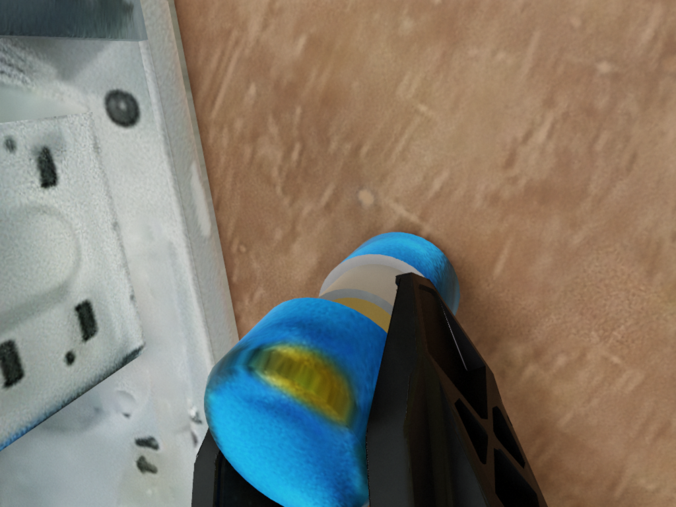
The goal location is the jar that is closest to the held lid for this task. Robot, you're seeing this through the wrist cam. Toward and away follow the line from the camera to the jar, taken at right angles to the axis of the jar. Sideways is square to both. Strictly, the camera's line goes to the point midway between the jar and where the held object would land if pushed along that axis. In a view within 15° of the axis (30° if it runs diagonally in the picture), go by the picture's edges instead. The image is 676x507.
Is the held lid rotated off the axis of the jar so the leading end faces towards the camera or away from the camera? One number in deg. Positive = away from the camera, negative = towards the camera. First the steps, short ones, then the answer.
If it were straight, the held lid would be seen about 35° from end-on
It's seen about 49° from end-on
Its rear end leans 49 - 35 = 14° away from the camera, so its leading end points towards the camera
=> -14
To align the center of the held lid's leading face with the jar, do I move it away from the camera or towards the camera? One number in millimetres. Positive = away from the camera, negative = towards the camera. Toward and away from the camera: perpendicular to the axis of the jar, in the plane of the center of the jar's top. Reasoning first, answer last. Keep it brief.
Leading end at [336, 373], jar at [355, 347]
Gap along the axis ≈ 20.2 mm
Pushed straight on, it lands at [370, 329]
Its miss has a component of 23.7 px towards the camera
Scale that way ≈ 4.04 px/mm
Offset = 23.7 / 4.04 = 5.9 mm
=> 5.9
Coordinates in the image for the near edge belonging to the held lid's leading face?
[377, 320]
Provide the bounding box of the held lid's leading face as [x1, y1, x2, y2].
[260, 295, 423, 445]
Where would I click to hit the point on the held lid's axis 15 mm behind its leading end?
[294, 429]
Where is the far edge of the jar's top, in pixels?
[324, 388]
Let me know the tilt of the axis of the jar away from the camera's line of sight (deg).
32 deg
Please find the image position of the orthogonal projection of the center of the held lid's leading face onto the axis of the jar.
[320, 394]
